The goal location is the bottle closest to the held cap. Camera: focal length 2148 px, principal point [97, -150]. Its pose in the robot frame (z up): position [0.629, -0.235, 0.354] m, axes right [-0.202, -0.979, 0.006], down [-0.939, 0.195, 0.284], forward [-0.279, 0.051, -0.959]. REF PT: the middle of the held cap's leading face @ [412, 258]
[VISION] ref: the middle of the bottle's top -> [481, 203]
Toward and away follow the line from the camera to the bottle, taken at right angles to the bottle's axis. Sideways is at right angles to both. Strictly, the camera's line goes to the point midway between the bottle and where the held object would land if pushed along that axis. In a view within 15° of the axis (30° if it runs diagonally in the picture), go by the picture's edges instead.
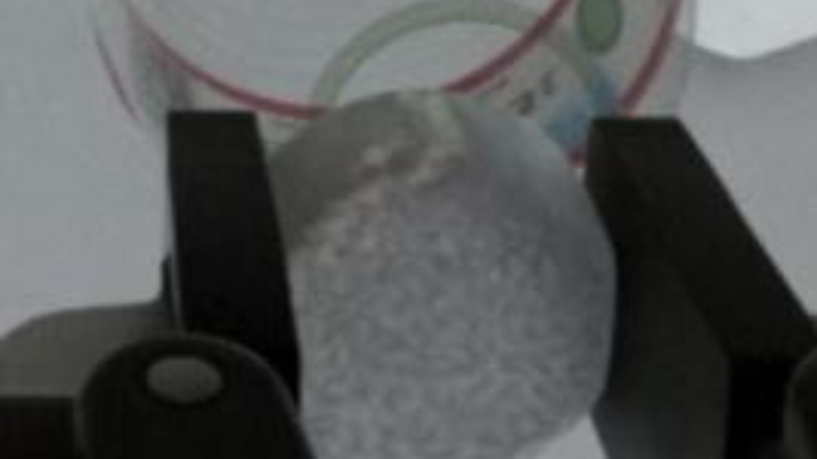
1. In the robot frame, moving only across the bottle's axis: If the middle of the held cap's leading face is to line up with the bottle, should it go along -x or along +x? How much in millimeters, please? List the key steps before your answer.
Move right ≈ 6.6 mm, along [0.15, -0.99, 0.00]
Move to the far side ≈ 2.9 mm, along [-0.99, -0.15, 0.00]
x: 6.6 × 0.15 + 2.9 × -0.99 = -1.9 mm
Answer: -x, 1.9 mm
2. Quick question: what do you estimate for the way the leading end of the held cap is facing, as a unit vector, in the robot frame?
[-0.01, 0.01, -1.00]
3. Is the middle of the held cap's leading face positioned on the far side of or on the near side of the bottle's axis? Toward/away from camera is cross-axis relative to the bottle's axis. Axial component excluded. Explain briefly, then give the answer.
Leading end at [412, 258], bottle at [481, 203]
Gap along the axis ≈ 10.3 mm
Pushed straight on, it lands at [393, 199]
Its miss has a component of 32.1 px to the near side
Scale that way ≈ 11.12 px/mm
Offset = 32.1 / 11.12 = 2.9 mm
Answer: near side
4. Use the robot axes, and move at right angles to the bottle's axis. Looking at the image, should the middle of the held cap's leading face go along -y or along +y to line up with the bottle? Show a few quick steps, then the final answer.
Move right ≈ 6.6 mm, along [0.15, -0.99, 0.00]
Move to the far side ≈ 2.9 mm, along [-0.99, -0.15, 0.00]
y: 6.6 × -0.99 + 2.9 × -0.15 = -7.0 mm
Answer: -y
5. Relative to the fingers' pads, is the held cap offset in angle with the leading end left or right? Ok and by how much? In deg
0 degrees
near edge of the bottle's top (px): [439, 83]
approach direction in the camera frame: [-0.01, -0.28, 0.96]
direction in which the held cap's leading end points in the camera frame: [-0.01, -0.27, 0.96]
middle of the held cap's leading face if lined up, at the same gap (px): [505, 262]
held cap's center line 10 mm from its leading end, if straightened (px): [432, 322]
